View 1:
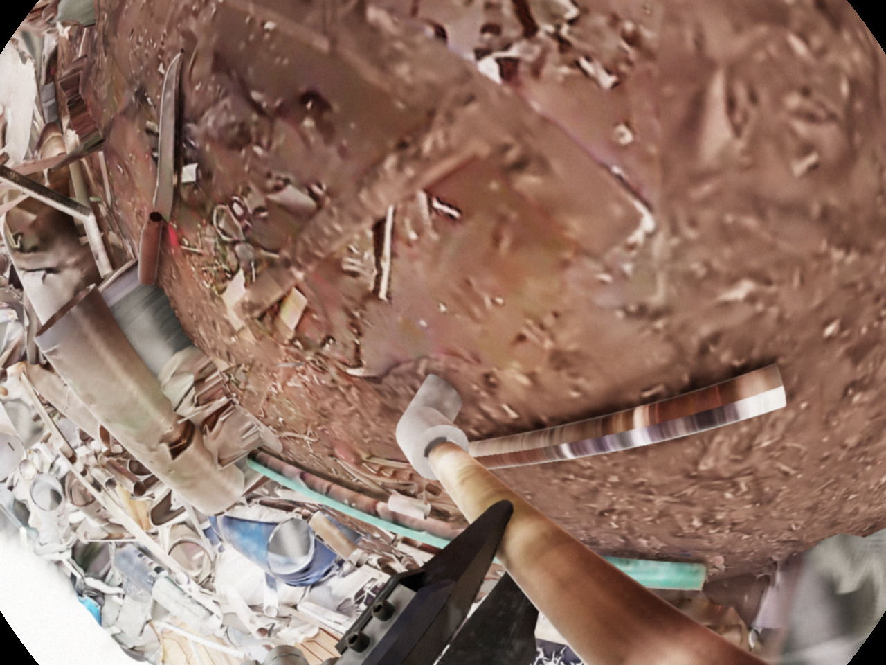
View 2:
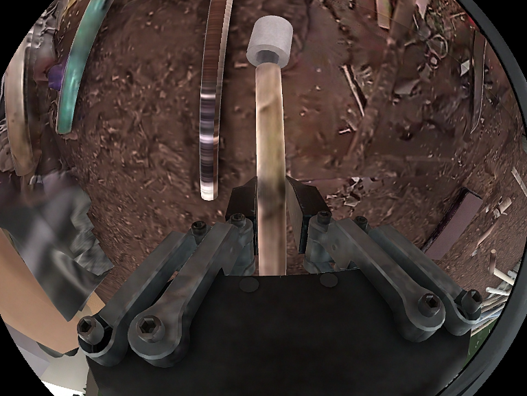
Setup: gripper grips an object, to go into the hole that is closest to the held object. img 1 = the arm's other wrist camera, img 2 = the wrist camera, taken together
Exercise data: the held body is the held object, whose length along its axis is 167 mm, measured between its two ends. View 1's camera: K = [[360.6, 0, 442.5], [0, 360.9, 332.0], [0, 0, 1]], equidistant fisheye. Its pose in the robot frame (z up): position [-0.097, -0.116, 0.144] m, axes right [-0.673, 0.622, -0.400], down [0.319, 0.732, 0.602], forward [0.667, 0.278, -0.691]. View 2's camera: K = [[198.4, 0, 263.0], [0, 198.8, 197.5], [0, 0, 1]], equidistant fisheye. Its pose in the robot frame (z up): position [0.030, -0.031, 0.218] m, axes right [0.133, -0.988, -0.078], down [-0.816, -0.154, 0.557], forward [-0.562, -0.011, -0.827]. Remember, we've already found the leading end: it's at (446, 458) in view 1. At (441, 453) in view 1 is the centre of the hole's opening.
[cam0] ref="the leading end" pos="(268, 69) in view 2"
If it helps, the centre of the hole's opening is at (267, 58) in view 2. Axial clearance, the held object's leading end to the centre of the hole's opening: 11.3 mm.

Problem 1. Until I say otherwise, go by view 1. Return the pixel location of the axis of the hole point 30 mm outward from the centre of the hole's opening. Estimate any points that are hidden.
(462, 476)
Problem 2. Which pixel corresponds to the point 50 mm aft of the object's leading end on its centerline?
(478, 493)
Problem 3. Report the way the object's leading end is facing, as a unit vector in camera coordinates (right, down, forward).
[-0.23, 0.07, 0.97]
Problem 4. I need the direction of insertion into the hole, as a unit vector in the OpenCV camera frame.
[-0.34, -0.07, 0.94]
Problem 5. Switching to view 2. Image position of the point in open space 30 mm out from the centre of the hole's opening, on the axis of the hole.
(261, 89)
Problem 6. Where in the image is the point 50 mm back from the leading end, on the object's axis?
(270, 130)
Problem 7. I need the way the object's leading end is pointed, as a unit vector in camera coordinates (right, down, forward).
[-0.02, -1.00, -0.02]
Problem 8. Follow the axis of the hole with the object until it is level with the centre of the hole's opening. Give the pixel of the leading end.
(270, 58)
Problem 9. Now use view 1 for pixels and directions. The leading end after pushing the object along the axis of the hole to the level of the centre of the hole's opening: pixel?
(438, 450)
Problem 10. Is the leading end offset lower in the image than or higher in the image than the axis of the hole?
Higher
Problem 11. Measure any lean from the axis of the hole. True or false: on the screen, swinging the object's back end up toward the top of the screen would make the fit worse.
True
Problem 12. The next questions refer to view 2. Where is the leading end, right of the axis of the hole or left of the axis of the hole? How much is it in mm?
Right, 2.3 mm
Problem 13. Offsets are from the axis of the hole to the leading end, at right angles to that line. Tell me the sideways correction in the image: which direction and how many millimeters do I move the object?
Left, 2.3 mm
